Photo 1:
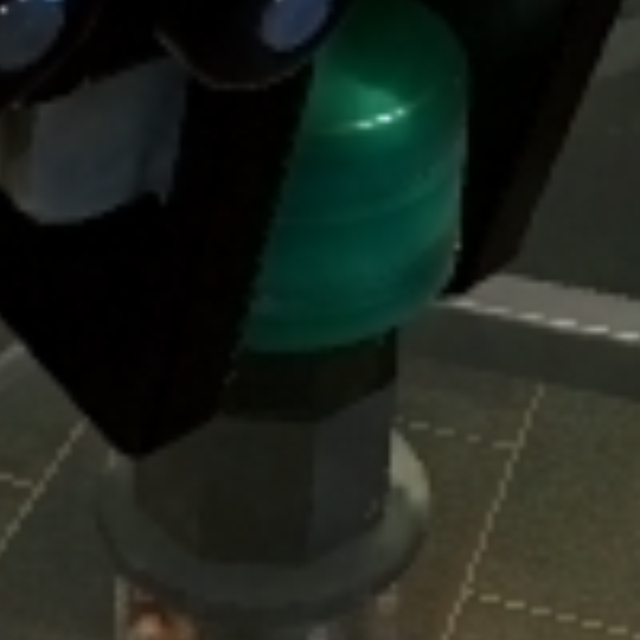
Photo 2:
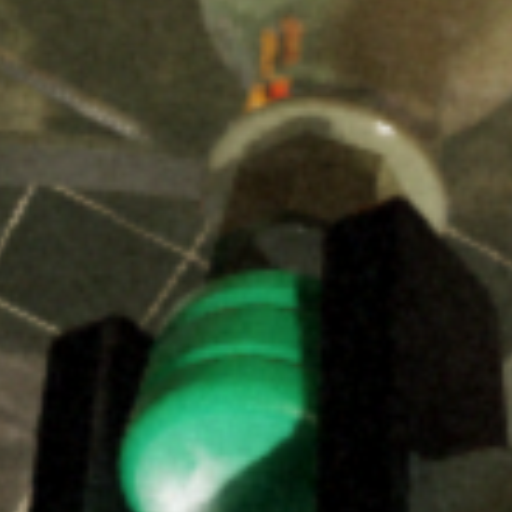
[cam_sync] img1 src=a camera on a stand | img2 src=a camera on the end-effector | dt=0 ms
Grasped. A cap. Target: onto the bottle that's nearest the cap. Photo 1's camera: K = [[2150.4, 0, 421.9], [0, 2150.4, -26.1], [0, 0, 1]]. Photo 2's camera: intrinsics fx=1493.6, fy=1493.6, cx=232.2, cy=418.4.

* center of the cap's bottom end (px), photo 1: (279, 244)
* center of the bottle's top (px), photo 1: (270, 338)
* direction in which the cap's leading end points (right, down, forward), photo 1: [-0.07, 0.88, 0.46]
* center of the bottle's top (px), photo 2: (301, 295)
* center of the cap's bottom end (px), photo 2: (287, 373)
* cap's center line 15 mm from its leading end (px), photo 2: (261, 485)
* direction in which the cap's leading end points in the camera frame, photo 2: [0.18, -0.69, 0.70]
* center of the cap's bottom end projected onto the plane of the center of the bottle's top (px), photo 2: (301, 308)
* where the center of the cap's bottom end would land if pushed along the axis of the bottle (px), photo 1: (274, 352)
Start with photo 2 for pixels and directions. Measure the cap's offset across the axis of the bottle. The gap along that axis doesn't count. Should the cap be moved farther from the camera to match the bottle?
No
